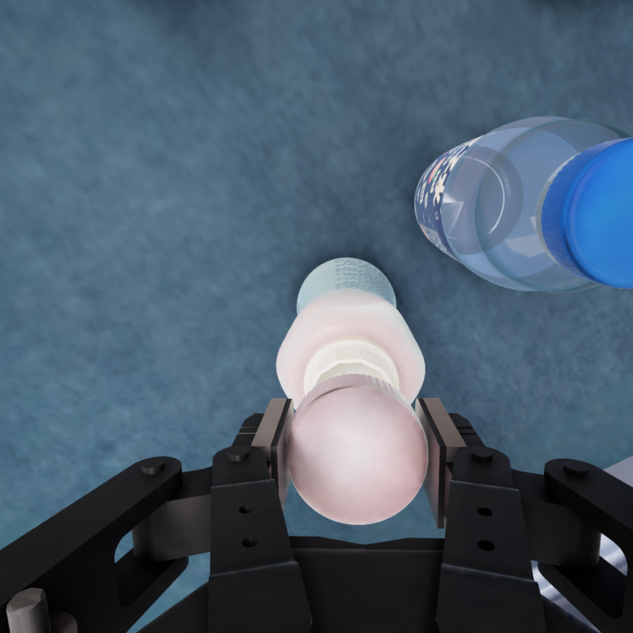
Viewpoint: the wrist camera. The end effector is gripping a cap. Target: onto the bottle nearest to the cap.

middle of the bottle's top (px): [351, 401]
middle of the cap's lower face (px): [354, 437]
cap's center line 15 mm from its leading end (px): [356, 453]
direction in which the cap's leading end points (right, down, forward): [0.05, -0.05, 1.00]
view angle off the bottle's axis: 24°
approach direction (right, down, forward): [0.06, -0.24, 0.97]
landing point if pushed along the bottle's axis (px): [352, 393]
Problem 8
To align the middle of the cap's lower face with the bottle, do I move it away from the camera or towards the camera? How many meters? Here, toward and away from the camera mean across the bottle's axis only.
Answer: away, 0.0030 m
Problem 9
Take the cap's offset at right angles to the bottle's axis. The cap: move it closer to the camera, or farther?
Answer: Farther
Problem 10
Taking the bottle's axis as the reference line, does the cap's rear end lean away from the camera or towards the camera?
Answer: towards
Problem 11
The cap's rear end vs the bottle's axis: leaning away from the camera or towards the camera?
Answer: towards
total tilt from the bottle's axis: 11°
